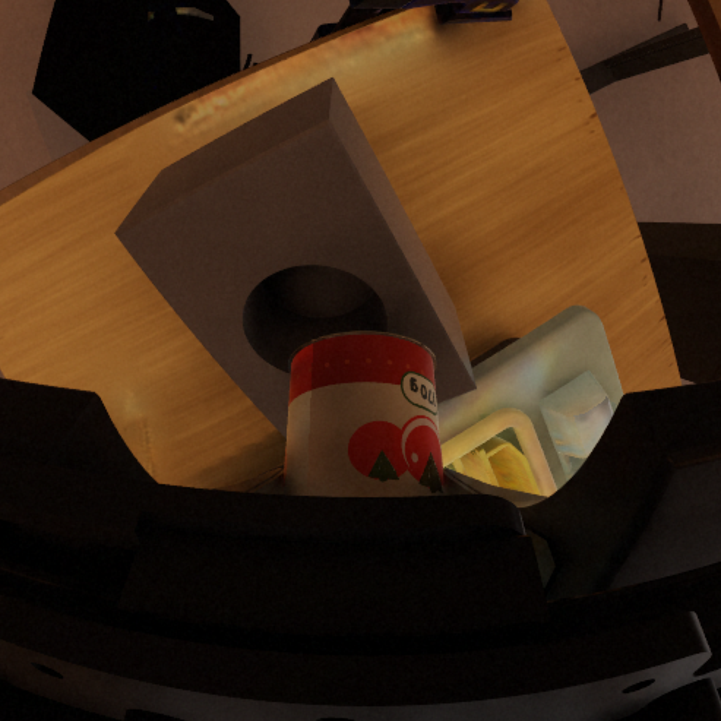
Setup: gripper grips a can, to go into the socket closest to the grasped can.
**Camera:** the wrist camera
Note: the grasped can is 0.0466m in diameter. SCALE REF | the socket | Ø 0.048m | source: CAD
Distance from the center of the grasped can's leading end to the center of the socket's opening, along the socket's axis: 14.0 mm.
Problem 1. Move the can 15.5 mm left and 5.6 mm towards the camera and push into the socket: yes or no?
No. Swing the can's rear end 19° towards the camera, pivoting on its leading end. Then make that move, and guide it straight in.
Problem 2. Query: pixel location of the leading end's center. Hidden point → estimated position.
(362, 368)
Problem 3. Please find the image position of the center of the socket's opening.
(314, 326)
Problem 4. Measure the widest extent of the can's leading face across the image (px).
148 px
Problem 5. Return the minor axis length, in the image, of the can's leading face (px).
67 px
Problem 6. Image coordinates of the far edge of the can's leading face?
(359, 398)
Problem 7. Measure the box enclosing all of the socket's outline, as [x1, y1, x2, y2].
[242, 265, 387, 377]
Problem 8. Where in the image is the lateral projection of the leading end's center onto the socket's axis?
(312, 354)
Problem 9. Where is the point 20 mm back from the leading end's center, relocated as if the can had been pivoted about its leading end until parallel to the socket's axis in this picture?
(363, 415)
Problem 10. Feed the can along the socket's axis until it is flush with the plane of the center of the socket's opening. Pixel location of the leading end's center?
(361, 340)
